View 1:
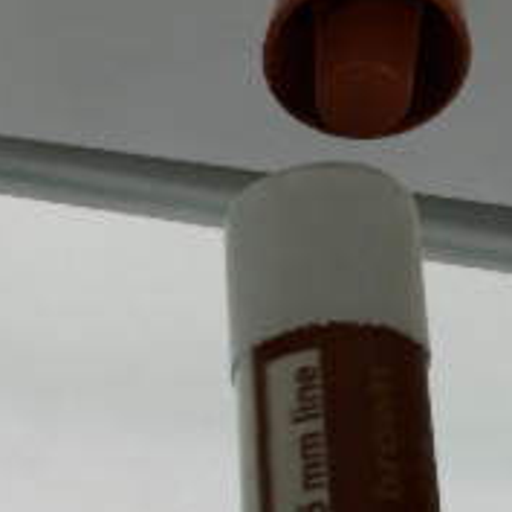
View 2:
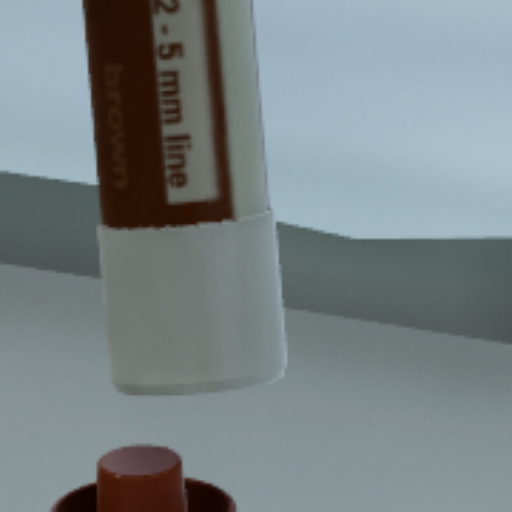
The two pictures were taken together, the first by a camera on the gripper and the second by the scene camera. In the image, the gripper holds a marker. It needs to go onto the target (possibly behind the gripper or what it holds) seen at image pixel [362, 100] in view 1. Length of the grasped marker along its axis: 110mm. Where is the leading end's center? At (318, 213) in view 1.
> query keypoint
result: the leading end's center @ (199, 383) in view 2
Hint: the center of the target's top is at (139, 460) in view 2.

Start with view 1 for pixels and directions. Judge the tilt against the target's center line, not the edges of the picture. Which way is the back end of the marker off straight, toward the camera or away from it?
Away from the camera, by 13.1°.

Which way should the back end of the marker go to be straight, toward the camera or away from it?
Toward the camera, by 13.1°.

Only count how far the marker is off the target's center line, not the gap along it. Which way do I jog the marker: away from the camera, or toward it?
toward

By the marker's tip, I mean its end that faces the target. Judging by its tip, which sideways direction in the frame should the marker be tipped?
Right

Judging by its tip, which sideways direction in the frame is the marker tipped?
Left
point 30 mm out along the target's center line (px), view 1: (347, 345)
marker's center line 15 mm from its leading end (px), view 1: (329, 354)
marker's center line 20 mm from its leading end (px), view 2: (181, 184)
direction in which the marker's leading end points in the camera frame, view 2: [0.09, 0.99, 0.07]
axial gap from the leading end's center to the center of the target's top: 5 mm
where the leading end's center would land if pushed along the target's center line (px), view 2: (202, 426)
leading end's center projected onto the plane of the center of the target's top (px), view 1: (321, 179)

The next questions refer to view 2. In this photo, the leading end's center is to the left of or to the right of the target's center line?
right
